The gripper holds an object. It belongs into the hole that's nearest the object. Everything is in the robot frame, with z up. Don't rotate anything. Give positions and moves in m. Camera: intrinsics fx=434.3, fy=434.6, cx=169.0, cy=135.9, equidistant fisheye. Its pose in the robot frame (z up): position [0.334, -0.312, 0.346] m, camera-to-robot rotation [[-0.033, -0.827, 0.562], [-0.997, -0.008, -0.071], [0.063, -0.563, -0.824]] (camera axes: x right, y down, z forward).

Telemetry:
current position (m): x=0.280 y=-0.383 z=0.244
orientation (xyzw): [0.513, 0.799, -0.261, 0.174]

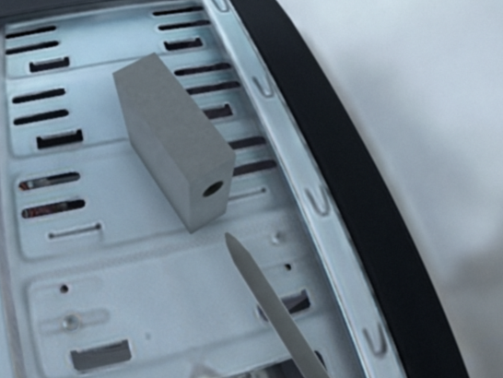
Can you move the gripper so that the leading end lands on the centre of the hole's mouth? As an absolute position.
x=0.295 y=-0.381 z=0.241

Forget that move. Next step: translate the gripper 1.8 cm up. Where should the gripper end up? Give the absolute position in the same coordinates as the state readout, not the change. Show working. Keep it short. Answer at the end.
Now at x=0.280 y=-0.383 z=0.244
Move by x=0.000 y=0.000 z=0.018
x: 0.280 + 0.000 = 0.280
y: -0.383 + 0.000 = -0.383
z: 0.244 + 0.018 = 0.262
Final answer: x=0.280 y=-0.383 z=0.262
